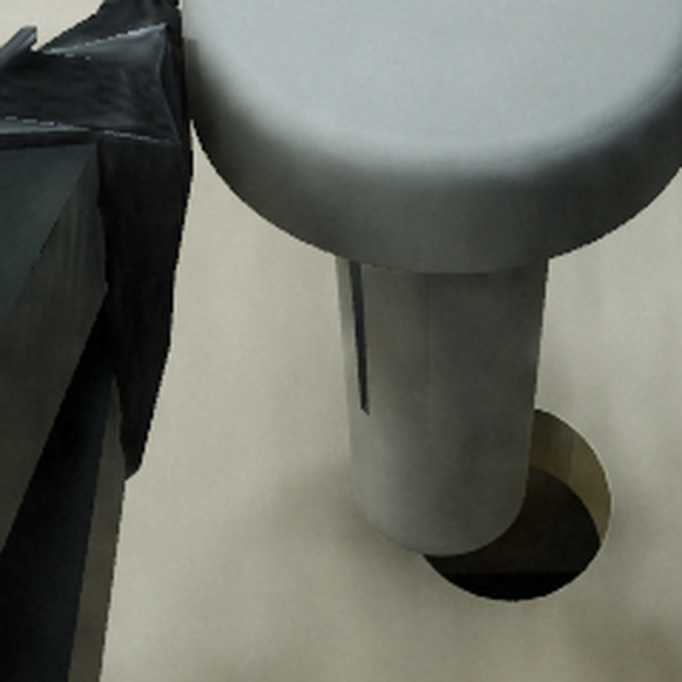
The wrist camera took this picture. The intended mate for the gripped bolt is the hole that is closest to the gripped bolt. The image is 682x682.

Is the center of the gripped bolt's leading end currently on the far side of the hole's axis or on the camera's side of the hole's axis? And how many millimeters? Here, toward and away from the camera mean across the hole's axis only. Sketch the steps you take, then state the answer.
Leading end at (439, 482), hole at (507, 499)
Gap along the axis ≈ 2.2 mm
Pushed straight in, it lands at (439, 493)
Its miss has a component of 1.6 px away from the camera
Scale that way ≈ 11.99 px/mm
Offset = 1.6 / 11.99 = 0.1 mm
Final answer: Far side, 0.1 mm
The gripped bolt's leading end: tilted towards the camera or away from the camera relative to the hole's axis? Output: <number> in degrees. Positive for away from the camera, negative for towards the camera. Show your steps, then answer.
If it were straight, the gripped bolt would be seen about 22° from end-on
It's seen about 34° from end-on
Its upper end leans 34 - 22 = 12° away from the camera, so its leading end points towards the camera
Final answer: -12
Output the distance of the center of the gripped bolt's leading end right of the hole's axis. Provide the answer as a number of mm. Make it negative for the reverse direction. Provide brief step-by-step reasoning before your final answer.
Leading end at (439, 482), hole at (507, 499)
Gap along the axis ≈ 2.2 mm
Pushed straight in, it lands at (439, 493)
Its miss has a component of 68.2 px left
Scale that way ≈ 12.53 px/mm
Offset = 68.2 / 12.53 = 5.4 mm
Final answer: -5.4
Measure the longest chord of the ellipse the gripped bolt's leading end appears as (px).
174 px
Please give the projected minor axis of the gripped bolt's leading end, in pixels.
147 px
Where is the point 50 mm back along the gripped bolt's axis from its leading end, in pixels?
(444, 31)
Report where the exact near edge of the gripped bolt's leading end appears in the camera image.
(435, 558)
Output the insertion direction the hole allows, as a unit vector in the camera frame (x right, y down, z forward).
[0.04, 0.61, 0.79]
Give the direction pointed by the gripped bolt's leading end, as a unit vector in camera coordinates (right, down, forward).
[0.03, 0.76, 0.65]
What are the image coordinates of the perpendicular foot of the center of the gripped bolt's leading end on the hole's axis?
(508, 488)
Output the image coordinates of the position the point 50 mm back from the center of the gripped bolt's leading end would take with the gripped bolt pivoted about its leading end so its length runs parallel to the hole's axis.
(440, 161)
